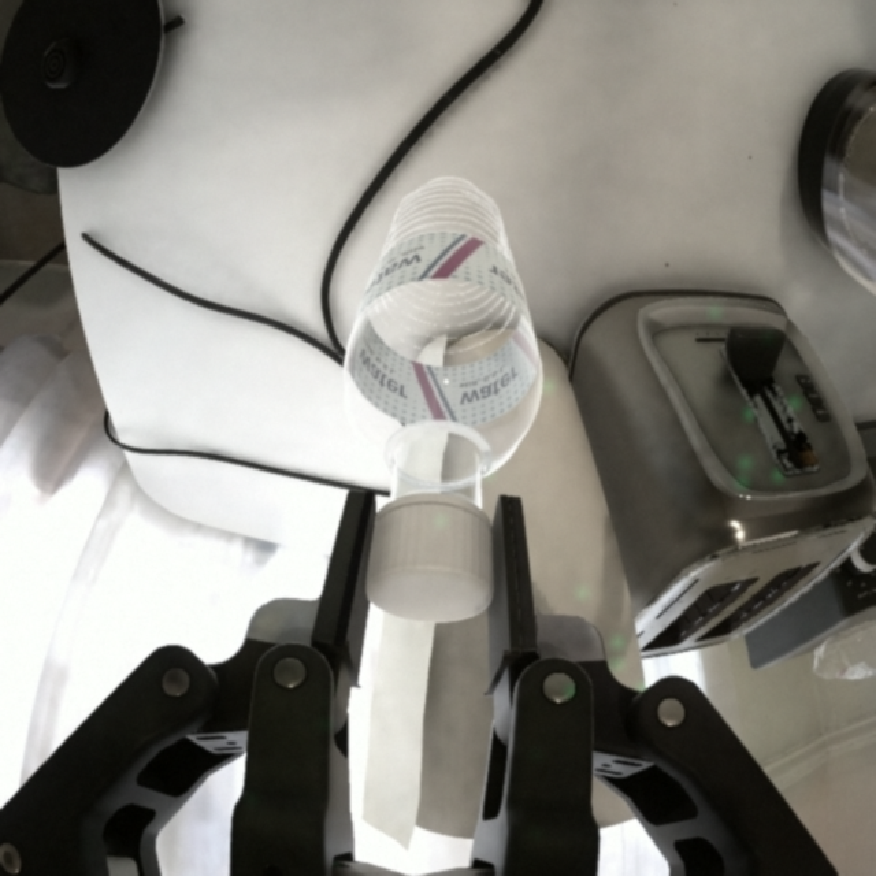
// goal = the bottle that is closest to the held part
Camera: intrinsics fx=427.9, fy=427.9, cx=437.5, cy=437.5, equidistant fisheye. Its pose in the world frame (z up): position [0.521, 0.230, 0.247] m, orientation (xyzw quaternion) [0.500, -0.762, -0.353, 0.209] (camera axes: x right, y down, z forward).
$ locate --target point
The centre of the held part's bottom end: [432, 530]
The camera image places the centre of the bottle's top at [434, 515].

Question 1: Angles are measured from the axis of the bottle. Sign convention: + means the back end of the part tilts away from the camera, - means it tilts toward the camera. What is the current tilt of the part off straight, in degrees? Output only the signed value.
-5.7
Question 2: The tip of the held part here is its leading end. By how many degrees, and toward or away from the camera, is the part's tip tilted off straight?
5.7 degrees, away from the camera.
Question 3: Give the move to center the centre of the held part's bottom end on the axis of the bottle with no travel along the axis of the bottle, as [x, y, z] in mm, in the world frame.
[-0.7, -0.1, 0.0]
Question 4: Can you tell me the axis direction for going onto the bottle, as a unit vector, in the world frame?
[0.00, 0.00, -1.00]
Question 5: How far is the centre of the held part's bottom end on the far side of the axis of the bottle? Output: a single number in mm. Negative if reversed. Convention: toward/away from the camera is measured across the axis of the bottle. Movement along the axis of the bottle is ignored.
-1
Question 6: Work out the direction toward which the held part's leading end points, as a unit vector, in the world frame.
[-0.09, 0.04, -1.00]
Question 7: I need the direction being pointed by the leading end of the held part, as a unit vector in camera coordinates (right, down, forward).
[0.03, -0.68, 0.73]
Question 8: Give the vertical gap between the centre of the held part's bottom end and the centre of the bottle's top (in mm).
5
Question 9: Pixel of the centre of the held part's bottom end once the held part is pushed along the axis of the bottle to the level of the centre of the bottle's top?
[433, 513]
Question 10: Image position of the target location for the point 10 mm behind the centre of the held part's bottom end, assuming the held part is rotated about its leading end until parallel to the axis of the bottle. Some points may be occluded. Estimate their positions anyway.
[430, 569]
